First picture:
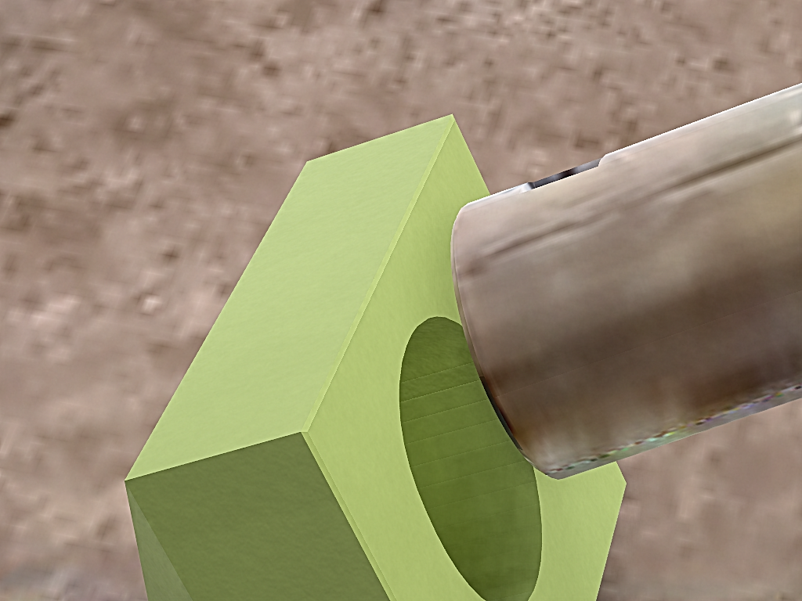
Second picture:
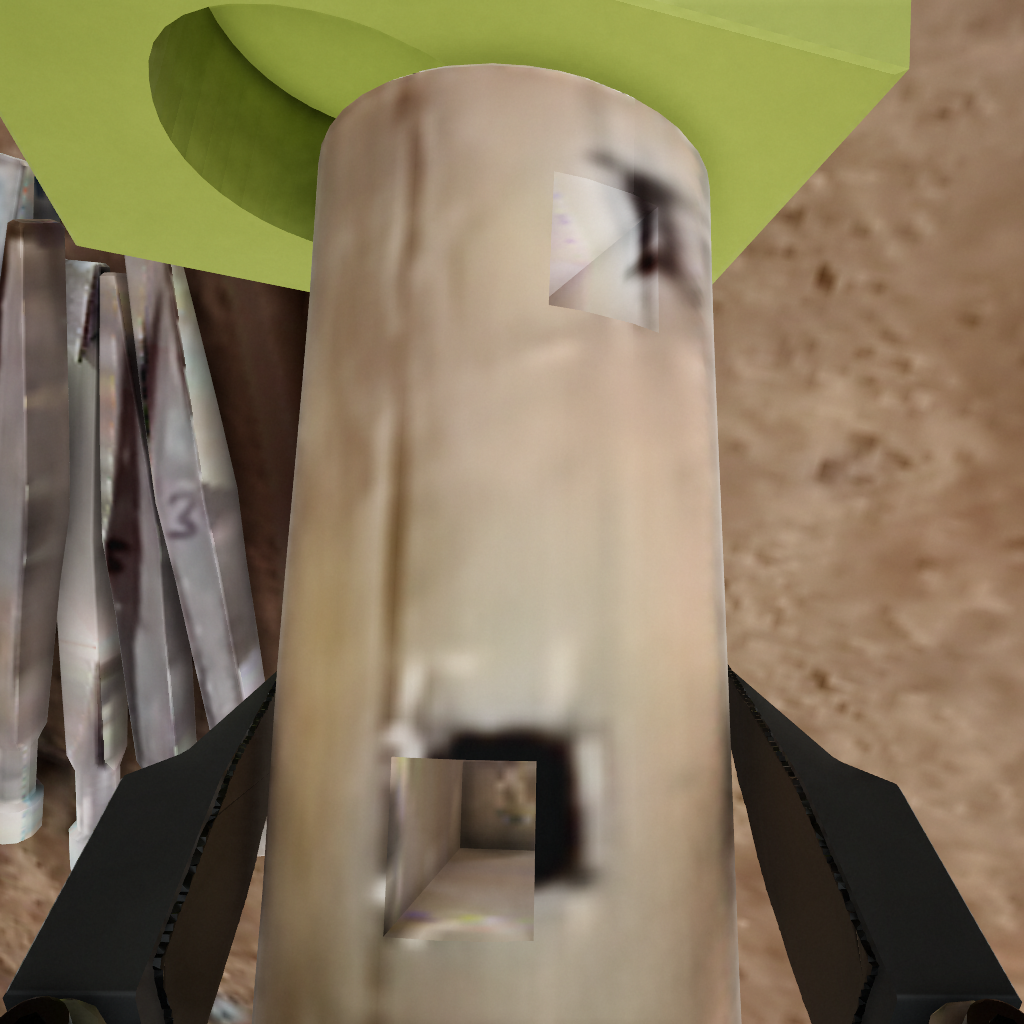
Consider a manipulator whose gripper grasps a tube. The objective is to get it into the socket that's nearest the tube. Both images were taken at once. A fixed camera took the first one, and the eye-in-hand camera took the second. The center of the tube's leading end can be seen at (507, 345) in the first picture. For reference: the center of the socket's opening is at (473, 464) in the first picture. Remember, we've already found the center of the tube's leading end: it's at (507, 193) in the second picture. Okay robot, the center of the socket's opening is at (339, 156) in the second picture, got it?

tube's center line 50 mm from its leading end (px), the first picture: (722, 272)
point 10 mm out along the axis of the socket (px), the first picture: (516, 453)
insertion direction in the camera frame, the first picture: [-0.88, 0.26, 0.39]
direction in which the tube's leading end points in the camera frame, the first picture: [-0.90, 0.32, 0.30]
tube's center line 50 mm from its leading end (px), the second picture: (500, 486)
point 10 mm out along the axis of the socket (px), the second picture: (330, 208)
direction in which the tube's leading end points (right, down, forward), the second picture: [0.02, -0.98, 0.21]
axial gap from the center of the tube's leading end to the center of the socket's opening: 0.67 cm
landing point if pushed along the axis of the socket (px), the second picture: (512, 157)
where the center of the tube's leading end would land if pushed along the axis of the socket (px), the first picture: (480, 353)

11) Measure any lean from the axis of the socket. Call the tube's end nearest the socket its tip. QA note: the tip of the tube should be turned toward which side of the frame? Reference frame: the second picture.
Right

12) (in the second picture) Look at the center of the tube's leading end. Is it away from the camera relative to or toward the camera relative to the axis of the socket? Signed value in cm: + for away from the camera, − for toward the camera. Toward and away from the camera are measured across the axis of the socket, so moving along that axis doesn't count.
-1.09
